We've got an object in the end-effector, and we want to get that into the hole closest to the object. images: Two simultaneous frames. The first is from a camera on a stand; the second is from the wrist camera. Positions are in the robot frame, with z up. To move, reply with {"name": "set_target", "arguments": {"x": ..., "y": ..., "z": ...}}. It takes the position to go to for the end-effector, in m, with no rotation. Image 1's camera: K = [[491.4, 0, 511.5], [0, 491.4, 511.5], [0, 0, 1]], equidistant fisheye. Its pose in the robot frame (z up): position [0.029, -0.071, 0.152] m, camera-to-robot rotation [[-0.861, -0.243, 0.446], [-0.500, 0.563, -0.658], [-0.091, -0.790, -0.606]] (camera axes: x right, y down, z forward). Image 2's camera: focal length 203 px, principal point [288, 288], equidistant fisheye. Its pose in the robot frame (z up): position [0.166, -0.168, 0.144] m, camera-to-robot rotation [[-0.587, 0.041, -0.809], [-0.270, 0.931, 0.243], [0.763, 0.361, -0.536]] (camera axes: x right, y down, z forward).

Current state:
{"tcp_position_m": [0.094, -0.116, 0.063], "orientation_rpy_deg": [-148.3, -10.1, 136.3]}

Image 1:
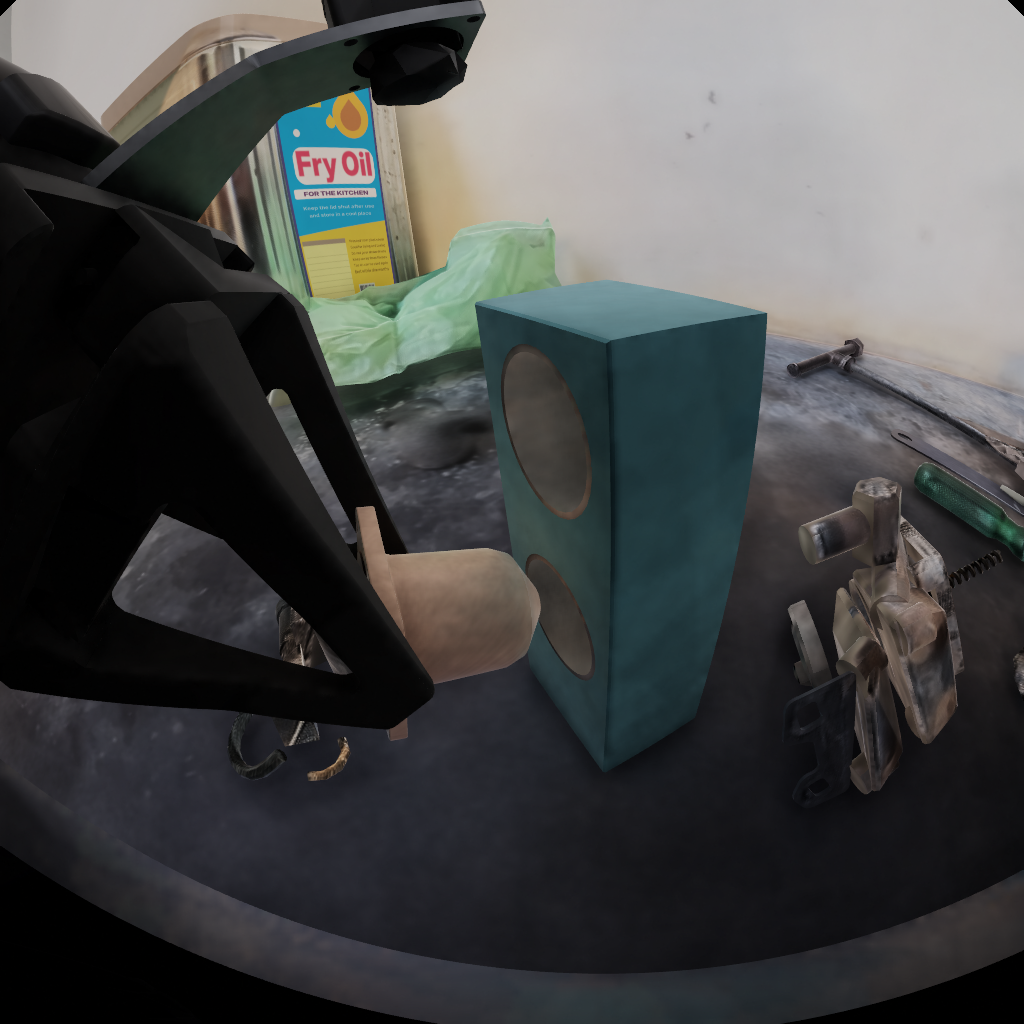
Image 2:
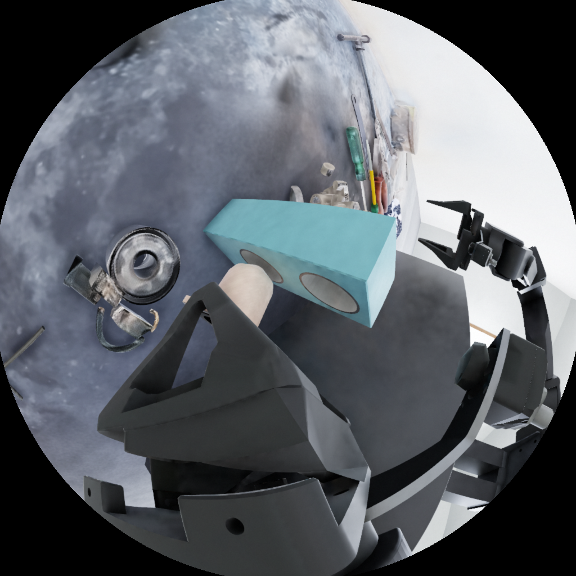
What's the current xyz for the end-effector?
[0.094, -0.116, 0.063]
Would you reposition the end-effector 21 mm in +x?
{"name": "set_target", "arguments": {"x": 0.115, "y": -0.116, "z": 0.063}}
